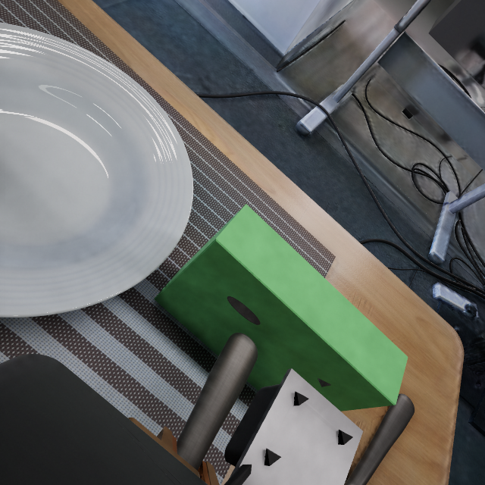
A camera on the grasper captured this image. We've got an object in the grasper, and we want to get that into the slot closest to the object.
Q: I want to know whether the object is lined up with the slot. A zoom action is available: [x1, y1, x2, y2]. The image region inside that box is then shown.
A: [140, 260, 330, 450]
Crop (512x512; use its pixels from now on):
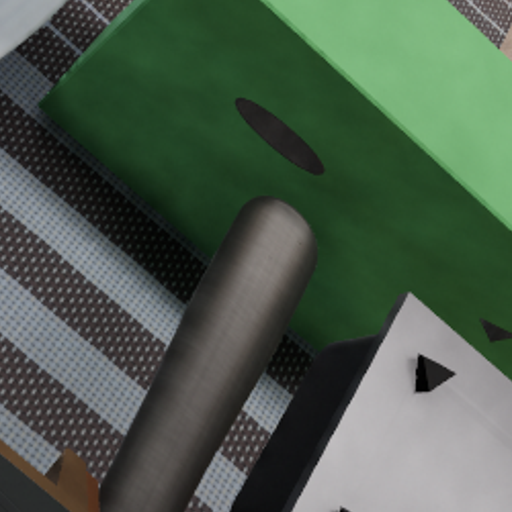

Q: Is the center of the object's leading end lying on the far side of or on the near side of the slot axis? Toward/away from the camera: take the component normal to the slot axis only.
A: Far side

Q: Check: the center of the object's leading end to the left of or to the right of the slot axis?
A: Right

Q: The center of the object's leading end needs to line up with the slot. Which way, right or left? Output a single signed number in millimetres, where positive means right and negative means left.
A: -10.7

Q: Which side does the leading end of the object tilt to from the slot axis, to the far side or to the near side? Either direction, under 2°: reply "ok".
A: Far side

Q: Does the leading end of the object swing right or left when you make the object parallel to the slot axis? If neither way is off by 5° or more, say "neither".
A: neither

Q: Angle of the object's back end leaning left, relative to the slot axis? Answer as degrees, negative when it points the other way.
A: -2

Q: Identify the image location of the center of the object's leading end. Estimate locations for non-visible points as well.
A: x=293, y=210

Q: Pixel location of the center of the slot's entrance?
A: x=279, y=136

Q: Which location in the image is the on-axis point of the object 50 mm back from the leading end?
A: x=182, y=417

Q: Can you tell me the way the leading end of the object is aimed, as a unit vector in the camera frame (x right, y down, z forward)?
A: [0.39, -0.51, 0.77]

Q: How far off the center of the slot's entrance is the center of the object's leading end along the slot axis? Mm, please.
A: 11.0 mm

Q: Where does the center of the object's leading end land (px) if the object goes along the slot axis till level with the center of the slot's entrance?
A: x=317, y=171
